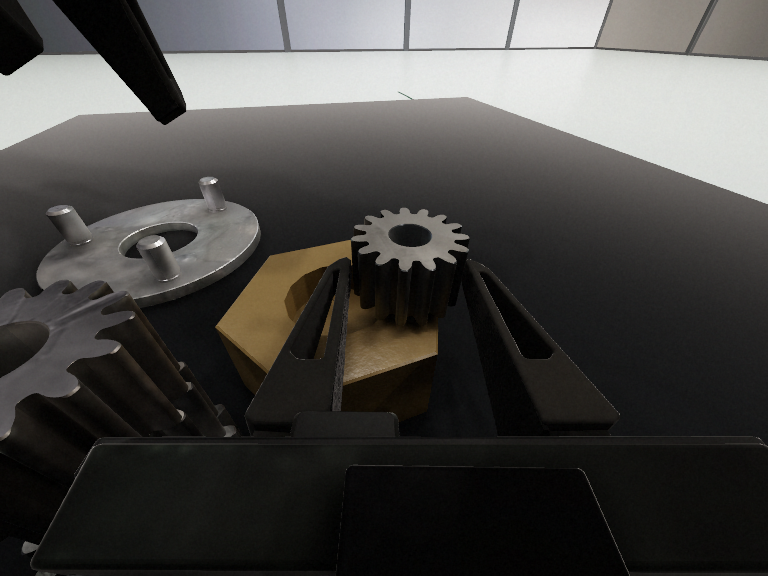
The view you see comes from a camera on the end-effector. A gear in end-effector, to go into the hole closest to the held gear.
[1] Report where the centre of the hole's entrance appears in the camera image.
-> (338, 295)
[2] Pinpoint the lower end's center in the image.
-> (405, 288)
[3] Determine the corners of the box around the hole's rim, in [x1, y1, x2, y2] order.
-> [285, 264, 391, 335]
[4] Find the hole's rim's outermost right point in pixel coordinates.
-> (391, 293)
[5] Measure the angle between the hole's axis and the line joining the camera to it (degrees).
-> 49
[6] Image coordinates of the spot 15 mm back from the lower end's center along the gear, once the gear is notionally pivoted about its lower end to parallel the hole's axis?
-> (407, 258)
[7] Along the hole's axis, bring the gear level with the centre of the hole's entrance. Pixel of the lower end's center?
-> (404, 297)
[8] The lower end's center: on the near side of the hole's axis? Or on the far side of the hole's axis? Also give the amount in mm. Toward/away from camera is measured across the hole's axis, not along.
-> 2 mm to the near side
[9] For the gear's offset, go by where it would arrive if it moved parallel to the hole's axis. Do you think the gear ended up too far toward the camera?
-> Yes
